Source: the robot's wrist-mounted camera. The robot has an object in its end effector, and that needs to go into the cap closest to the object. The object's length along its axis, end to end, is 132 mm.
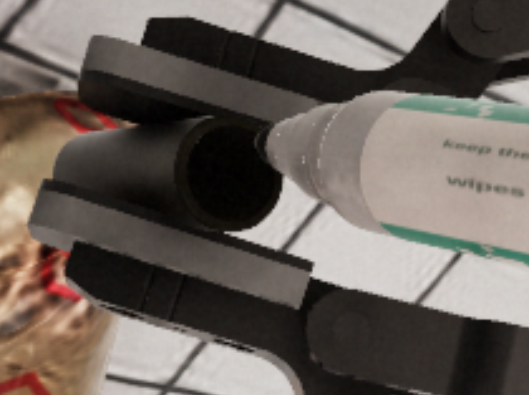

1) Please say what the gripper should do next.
Tilt the object's rear end 6° toward the top of the picture, pivoting on its leading end. Shift the object 4.0 mm toward the bottom of the picture and 8.1 mm away from the viewer. Then guide it straight in.
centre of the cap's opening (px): [232, 173]
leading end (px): [258, 141]
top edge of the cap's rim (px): [228, 125]
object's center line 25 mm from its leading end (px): [366, 159]
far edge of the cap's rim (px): [275, 171]
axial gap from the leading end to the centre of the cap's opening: 22.8 mm
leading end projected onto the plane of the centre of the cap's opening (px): [173, 146]
